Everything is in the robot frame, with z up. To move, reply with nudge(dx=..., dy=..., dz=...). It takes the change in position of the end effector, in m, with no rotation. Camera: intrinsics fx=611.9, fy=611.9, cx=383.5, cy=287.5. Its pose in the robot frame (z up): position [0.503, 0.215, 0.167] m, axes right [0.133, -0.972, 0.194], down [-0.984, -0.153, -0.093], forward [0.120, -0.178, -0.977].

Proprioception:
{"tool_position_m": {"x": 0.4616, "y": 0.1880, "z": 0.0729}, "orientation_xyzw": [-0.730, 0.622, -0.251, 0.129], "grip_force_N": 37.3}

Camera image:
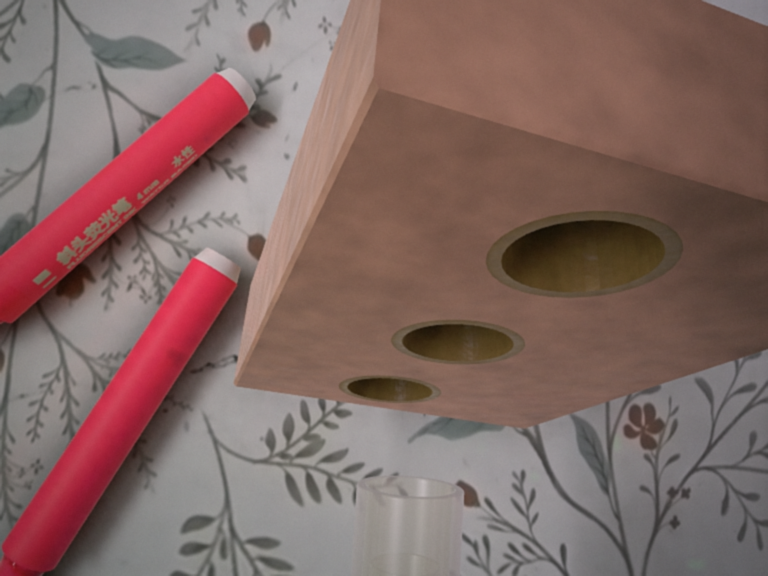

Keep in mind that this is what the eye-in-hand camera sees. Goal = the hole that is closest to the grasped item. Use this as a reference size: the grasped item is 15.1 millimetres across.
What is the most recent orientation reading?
[-0.730, 0.622, -0.251, 0.129]
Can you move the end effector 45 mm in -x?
nudge(dx=-0.0450, dy=0.0000, dz=0.0000)
